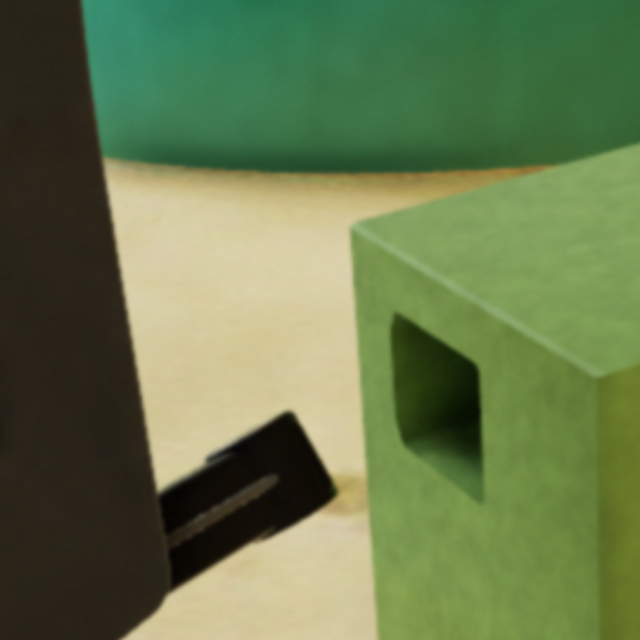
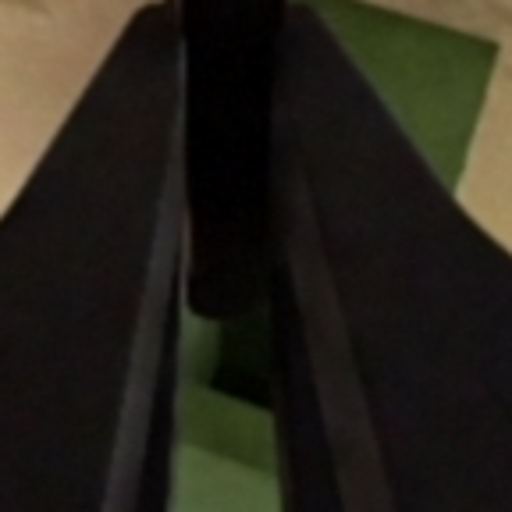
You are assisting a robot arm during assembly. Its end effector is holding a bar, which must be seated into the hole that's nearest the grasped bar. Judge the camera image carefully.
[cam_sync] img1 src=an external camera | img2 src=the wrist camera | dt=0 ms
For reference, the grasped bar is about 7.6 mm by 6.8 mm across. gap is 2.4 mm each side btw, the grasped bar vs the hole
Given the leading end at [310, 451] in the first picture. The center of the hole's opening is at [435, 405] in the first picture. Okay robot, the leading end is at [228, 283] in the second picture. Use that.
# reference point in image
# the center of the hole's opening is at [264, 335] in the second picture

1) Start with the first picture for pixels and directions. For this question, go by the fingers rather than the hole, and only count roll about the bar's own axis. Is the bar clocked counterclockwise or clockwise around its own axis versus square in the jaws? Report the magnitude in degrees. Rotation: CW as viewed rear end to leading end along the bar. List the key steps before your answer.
Across its leading end, its midline runs from [286, 409] to [334, 494]
Square in the fingers, that would run from [290, 408] to [330, 494]
So it's rolled about 12° counterclockwise
Final answer: 12° counterclockwise
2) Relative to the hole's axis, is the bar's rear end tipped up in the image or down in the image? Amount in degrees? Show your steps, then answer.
Leading end at [310, 451]
10 mm back along its center line: [191, 523]
If it were straight, that would be at [181, 494]
The difference has a component of 30.9 px down in the image
At about 14.9 px/mm, that's 30.9 / 14.9 = 2.1 mm
Its rear end leans asin(2.1 / 10) = 12° that way, so its leading end points up in the image
Final answer: 12° down
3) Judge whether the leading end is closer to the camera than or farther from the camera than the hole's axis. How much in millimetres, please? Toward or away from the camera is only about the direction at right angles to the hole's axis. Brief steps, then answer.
The first picture: leading end at [310, 451], hole at [435, 405]
The second picture: leading end at [228, 283], hole at [264, 335]
Let g be the gap along the axis, d the offset away from the first picture's camera, and s the offset downward in the first picture
s ≈ 0.4 mm
In the first picture it looks 9.3 mm out along the axis: 0.89 g + 0.45 d = 9.3
In the second picture it looks -3.0 mm across the axis (right is positive): 0.96 d - 0.28 s = -3.0
Solving: g = 12.0 mm, d = -3.0 mm
Final answer: 3.0 mm closer
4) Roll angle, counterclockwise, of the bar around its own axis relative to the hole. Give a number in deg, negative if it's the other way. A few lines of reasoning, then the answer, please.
Across its leading end, its midline runs from [286, 409] to [334, 494]
Matched to the hole, that would run from [299, 412] to [322, 490]
So it's rolled about 33° counterclockwise
Final answer: 33
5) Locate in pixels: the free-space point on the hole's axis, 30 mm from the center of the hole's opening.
[57, 530]
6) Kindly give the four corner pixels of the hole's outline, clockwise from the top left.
[388, 306], [479, 365], [484, 508], [396, 440]
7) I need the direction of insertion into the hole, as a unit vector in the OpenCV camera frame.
[0.88, -0.25, 0.40]
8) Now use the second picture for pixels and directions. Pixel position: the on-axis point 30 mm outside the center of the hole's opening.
[274, 180]
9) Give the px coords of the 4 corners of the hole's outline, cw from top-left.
[218, 249], [355, 297], [312, 427], [170, 374]
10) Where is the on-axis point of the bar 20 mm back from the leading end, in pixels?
[227, 118]
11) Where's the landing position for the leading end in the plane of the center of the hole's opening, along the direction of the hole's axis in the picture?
[227, 338]
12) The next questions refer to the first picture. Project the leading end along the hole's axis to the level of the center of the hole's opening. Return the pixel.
[455, 404]
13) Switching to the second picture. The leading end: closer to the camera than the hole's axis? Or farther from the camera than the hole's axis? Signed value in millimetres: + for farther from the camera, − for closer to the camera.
-0.4
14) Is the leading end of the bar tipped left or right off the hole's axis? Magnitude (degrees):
1° right
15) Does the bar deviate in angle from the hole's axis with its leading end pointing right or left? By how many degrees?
1° right
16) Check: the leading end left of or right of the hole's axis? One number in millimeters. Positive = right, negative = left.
-3.0
